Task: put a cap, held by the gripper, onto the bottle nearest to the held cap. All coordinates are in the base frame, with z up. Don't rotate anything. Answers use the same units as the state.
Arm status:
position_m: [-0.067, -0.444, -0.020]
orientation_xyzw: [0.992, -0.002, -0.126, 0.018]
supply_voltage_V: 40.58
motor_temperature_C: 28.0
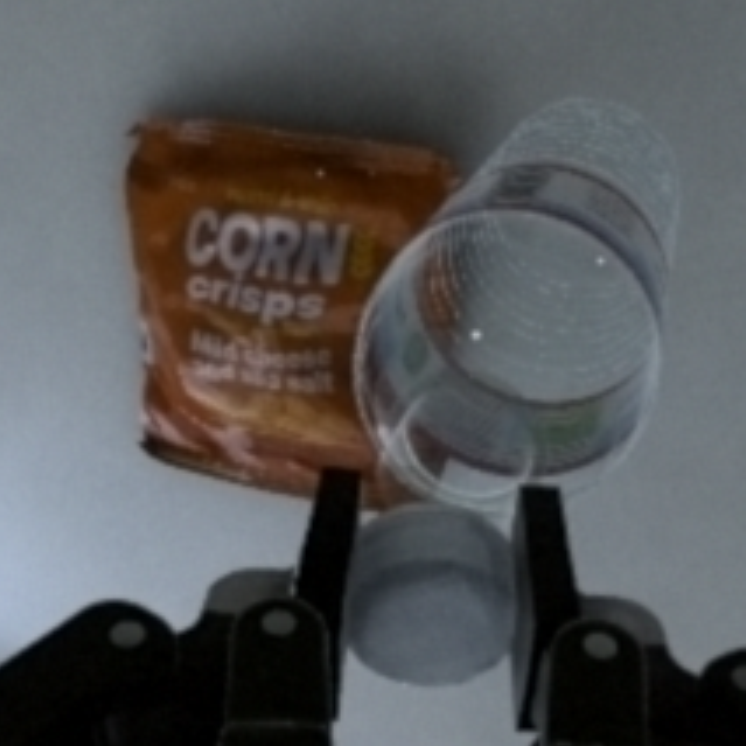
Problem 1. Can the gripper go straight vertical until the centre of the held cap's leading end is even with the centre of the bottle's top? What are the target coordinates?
[-0.067, -0.444, -0.043]
